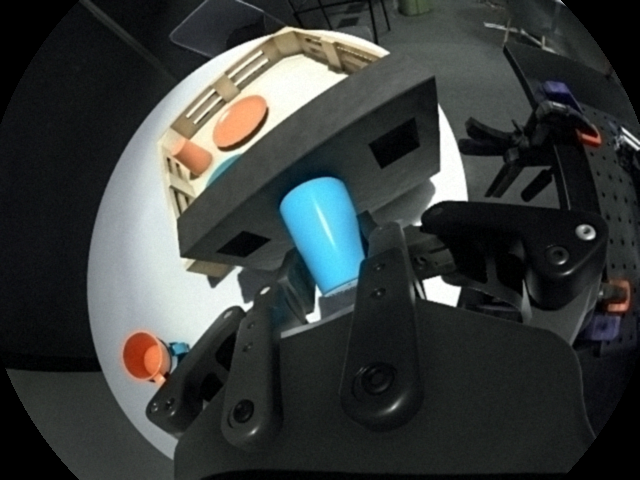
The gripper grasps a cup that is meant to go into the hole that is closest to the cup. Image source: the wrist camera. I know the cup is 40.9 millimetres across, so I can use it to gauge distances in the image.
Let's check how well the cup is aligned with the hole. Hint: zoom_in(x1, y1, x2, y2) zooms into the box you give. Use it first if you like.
zoom_in(200, 120, 410, 330)
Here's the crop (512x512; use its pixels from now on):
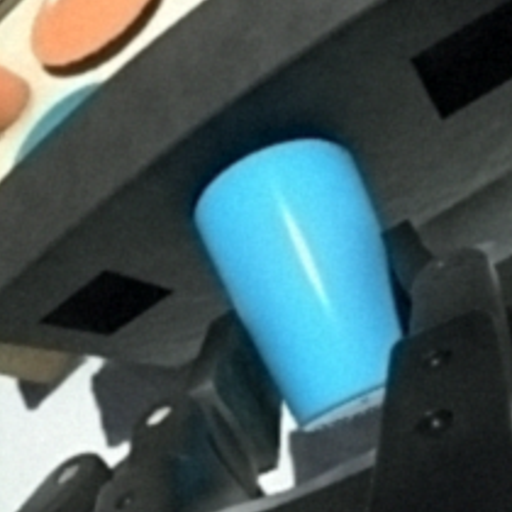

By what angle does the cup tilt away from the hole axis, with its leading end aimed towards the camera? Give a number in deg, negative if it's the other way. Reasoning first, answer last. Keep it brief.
If it were straight, the cup would be seen about 59° from end-on
It's seen about 60° from end-on
Its back end leans 60 - 59 = 1° farther from the camera, so its leading end points closer to the camera
Answer: +1

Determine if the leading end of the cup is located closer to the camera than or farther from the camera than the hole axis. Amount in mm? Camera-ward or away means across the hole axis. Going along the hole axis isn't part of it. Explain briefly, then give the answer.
Leading end at [275, 195], hole at [272, 191]
Gap along the axis ≈ 2.9 mm
Pushed straight in, it lands at [271, 186]
Its miss has a component of 5.2 px closer to the camera
Scale that way ≈ 2.16 px/mm
Offset = 5.2 / 2.16 = 2.4 mm
Answer: closer, 2.4 mm

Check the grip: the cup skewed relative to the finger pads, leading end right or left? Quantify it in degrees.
right, 1°

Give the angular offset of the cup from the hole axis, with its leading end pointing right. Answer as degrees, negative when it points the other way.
0
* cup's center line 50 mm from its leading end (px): [360, 388]
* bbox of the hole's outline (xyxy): [191, 133, 349, 240]
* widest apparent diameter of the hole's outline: 169 px
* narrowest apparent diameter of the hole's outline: 90 px
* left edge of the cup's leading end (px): [198, 230]
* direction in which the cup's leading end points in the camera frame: [-0.36, -0.86, 0.35]
